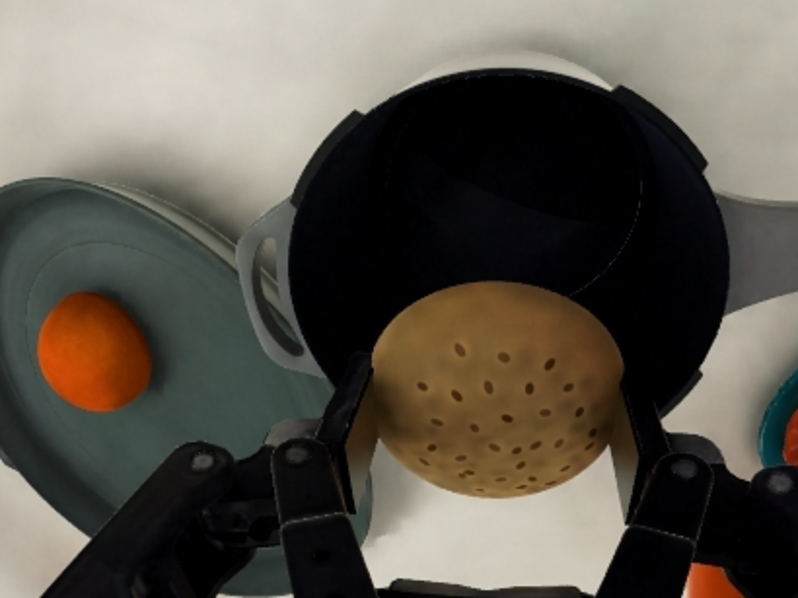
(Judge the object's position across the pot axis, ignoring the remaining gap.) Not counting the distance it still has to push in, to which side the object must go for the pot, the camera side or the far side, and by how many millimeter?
To the camera side, 24.6 mm.
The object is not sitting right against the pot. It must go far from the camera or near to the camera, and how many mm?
Near to the camera, by 24.6 mm.
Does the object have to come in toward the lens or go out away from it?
in
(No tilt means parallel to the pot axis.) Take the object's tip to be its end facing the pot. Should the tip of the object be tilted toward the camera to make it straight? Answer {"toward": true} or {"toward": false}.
{"toward": false}
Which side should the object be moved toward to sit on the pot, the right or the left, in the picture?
right
